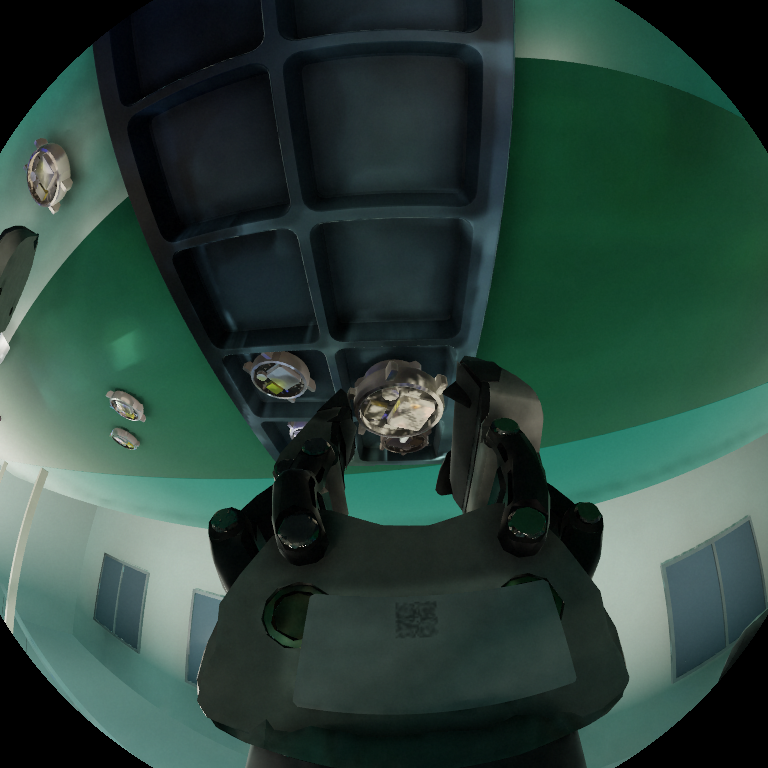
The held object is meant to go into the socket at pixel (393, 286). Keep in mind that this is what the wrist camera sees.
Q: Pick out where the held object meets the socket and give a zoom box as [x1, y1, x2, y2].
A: [250, 200, 550, 500]
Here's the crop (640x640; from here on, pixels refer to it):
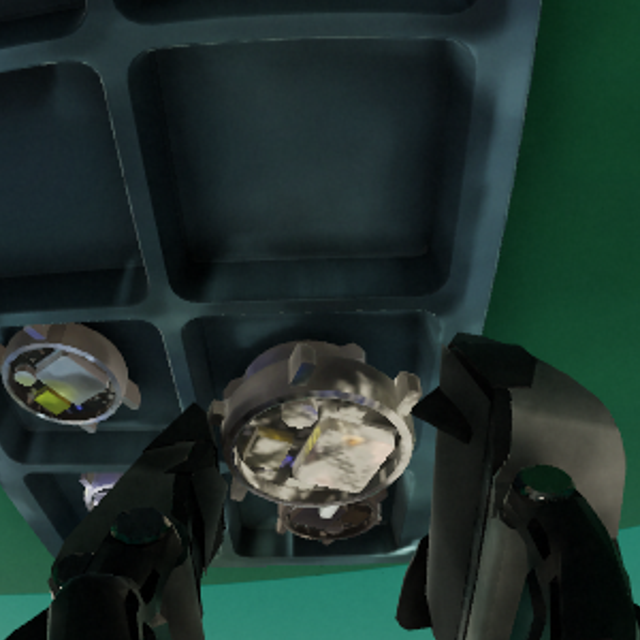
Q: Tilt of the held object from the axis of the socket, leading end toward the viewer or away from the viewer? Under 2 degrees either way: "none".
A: away
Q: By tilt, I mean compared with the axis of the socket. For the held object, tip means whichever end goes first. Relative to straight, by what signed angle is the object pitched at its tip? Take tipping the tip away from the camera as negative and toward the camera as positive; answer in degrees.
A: -3°
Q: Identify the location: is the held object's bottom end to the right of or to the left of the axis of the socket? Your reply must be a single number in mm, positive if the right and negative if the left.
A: 0.6
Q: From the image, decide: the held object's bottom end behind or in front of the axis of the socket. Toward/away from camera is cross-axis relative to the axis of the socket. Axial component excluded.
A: behind
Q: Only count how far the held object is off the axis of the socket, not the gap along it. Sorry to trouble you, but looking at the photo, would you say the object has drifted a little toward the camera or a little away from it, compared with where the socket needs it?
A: away
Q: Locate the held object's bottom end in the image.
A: (316, 417)
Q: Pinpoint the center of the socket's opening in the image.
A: (305, 183)
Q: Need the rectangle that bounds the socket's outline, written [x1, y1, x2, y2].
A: [123, 40, 477, 303]
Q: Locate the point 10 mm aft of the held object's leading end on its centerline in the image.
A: (318, 457)
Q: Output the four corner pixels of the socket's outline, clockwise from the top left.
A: (123, 52), (477, 40), (444, 295), (174, 303)
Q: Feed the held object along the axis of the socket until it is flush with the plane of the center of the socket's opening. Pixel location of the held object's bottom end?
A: (313, 304)
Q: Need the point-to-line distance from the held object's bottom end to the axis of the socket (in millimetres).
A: 32.9
